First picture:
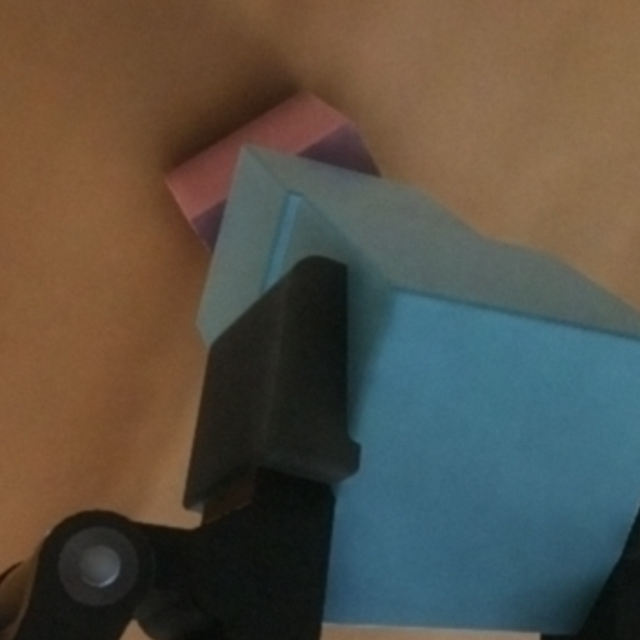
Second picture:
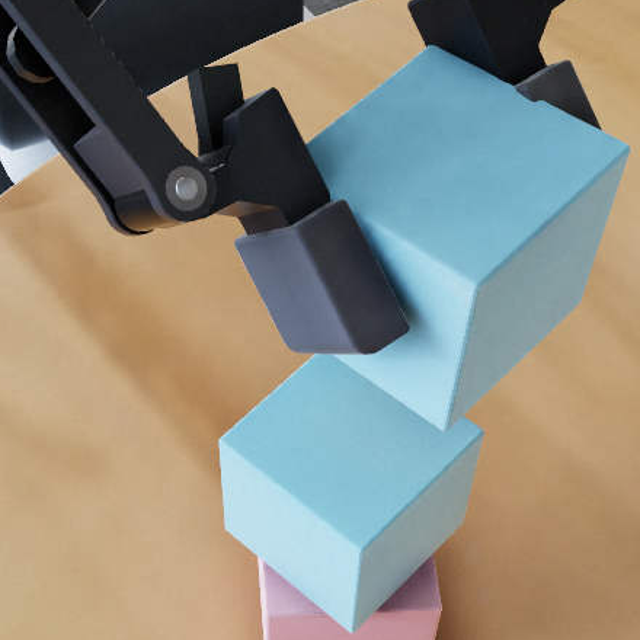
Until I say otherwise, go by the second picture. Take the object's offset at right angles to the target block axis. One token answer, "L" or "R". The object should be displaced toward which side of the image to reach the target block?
L

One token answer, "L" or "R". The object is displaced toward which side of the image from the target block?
R

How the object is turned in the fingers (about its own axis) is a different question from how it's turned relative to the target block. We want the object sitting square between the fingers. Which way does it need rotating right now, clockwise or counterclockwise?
It needs rotating clockwise, by 8°.

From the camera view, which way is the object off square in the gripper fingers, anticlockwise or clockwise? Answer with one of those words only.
anticlockwise

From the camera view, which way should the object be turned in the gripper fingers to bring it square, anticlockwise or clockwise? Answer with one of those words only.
clockwise

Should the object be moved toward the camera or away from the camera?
toward the camera
